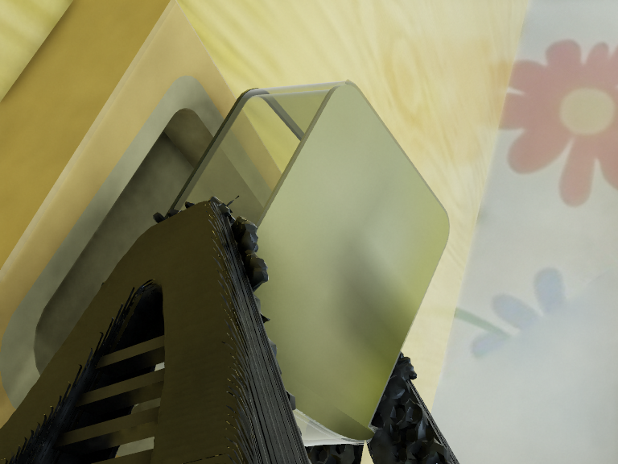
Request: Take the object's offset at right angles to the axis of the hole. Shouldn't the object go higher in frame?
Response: No

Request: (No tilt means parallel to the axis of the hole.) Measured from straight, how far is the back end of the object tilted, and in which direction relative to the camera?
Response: 17°, toward the camera
